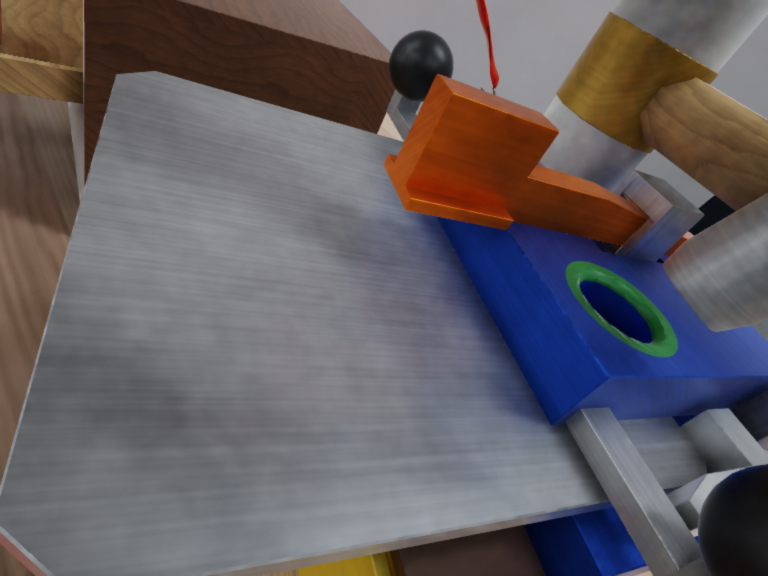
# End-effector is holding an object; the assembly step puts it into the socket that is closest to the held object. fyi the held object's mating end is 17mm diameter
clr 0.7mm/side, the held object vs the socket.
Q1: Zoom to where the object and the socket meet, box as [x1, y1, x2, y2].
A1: [448, 160, 768, 480]
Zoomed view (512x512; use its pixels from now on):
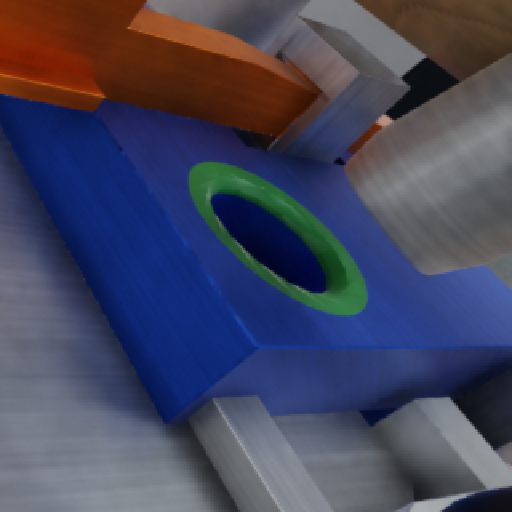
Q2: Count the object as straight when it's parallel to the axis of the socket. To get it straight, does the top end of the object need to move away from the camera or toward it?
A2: Toward
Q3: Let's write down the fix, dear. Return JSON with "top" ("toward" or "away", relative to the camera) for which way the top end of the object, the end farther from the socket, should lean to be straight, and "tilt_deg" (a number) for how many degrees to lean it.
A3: {"top": "toward", "tilt_deg": 11}
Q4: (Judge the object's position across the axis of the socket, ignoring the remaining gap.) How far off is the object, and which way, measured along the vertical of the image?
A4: 6.9 mm toward the bottom
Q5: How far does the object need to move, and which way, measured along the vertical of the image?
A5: 6.9 mm toward the top
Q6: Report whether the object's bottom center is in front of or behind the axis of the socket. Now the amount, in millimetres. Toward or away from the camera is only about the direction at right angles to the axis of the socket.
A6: 8.4 mm in front
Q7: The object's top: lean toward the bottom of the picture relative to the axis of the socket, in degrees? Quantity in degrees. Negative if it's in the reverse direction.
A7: 14
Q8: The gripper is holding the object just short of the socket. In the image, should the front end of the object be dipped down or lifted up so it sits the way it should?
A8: down
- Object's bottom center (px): [383, 219]
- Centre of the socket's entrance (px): [276, 232]
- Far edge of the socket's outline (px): [298, 214]
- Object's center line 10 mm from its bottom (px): [482, 168]
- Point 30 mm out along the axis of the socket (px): [475, 46]
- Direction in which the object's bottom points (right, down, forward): [-0.65, 0.53, 0.54]
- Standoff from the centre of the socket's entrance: 12.6 mm
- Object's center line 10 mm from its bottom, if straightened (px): [462, 152]
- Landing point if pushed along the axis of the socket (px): [300, 289]
